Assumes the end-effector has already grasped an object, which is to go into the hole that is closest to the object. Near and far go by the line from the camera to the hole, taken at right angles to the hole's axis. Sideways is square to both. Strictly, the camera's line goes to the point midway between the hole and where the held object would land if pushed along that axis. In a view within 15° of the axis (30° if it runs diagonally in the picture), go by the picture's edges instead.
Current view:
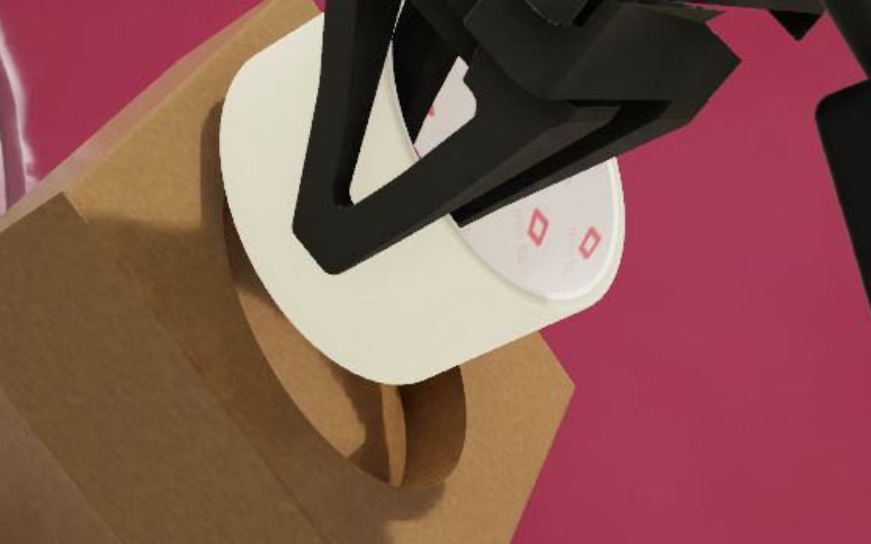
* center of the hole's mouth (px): (351, 314)
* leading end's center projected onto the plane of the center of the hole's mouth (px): (320, 232)
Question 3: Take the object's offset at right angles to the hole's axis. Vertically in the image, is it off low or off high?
High
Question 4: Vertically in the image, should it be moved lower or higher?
Lower
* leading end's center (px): (351, 213)
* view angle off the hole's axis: 62 deg
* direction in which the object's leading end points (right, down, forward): [-0.72, 0.29, 0.62]
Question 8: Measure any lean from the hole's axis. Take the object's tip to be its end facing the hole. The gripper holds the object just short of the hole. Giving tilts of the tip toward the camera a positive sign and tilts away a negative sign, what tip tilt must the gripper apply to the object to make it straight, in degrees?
+9°
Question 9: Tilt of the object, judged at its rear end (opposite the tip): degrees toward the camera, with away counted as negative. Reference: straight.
9°
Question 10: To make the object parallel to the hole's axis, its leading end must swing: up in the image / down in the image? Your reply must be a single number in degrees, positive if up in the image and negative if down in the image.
-3
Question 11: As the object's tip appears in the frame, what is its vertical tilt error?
Tip tilted up
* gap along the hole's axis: 9.4 mm
